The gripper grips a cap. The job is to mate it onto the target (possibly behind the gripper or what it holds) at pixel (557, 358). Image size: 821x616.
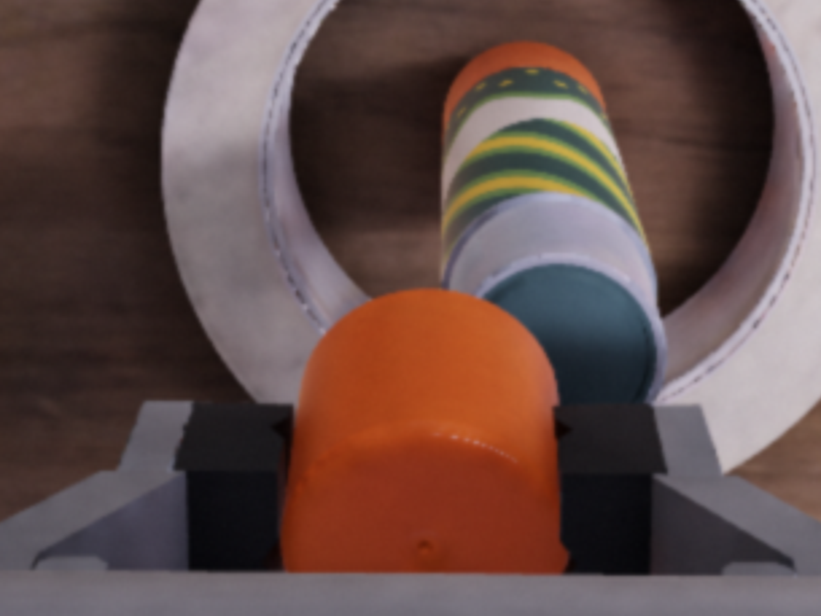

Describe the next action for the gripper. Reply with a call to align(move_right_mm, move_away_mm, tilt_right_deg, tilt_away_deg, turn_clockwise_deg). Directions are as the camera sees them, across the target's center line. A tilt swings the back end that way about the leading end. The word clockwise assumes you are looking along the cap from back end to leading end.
align(14.0, 2.6, 1, -8, 0)

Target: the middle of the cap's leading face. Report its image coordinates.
(428,402)

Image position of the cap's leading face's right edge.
(557,396)

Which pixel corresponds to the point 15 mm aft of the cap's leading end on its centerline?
(426,490)

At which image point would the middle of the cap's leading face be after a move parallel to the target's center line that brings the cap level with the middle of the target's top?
(430,343)

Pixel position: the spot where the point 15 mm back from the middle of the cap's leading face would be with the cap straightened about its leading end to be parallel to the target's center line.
(426,469)
